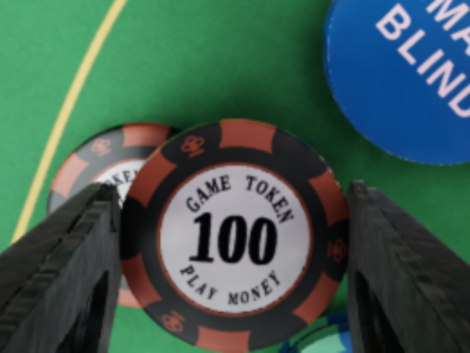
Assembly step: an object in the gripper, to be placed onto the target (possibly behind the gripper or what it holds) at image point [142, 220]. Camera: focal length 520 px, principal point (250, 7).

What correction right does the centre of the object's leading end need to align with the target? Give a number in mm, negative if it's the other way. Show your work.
Leading end at (235, 230), target at (142, 220)
Gap along the axis ≈ 15.0 mm
Pushed straight on, it lands at (236, 189)
Its miss has a component of 86.0 px right
Scale that way ≈ 4.9 px/mm
Offset = 86.0 / 4.9 = 17.6 mm
Answer: -17.6
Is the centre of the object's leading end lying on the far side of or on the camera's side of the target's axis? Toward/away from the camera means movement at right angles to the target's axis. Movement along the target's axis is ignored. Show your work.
Leading end at (235, 230), target at (142, 220)
Gap along the axis ≈ 15.0 mm
Pushed straight on, it lands at (236, 189)
Its miss has a component of 47.1 px towards the camera
Scale that way ≈ 4.63 px/mm
Offset = 47.1 / 4.63 = 10.2 mm
Answer: Camera's side
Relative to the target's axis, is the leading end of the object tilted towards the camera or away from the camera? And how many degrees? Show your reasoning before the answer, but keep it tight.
Leading end at (235, 230)
10 mm back along its center line: (234, 260)
If it were straight, that would be at (234, 266)
The difference has a component of 5.7 px towards the camera
At about 5.99 px/mm, that's 5.7 / 5.99 = 1.0 mm
Its rear end leans asin(1.0 / 10) = 6° that way, so its leading end points away from the camera
Answer: Away, 6°
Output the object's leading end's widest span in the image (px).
228 px
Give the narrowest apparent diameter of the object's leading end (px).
222 px
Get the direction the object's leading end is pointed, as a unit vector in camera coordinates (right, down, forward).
[-0.02, -0.03, 1.00]
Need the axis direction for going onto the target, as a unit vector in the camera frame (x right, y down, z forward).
[-0.02, -0.13, 0.99]
